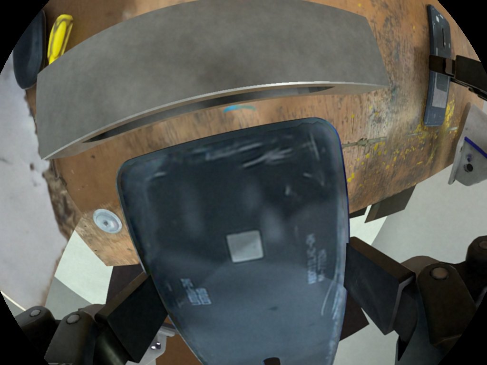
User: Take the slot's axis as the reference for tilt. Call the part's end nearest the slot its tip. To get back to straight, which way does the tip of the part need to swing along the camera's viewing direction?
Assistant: Toward the camera
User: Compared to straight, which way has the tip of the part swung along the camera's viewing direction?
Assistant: Away from the camera
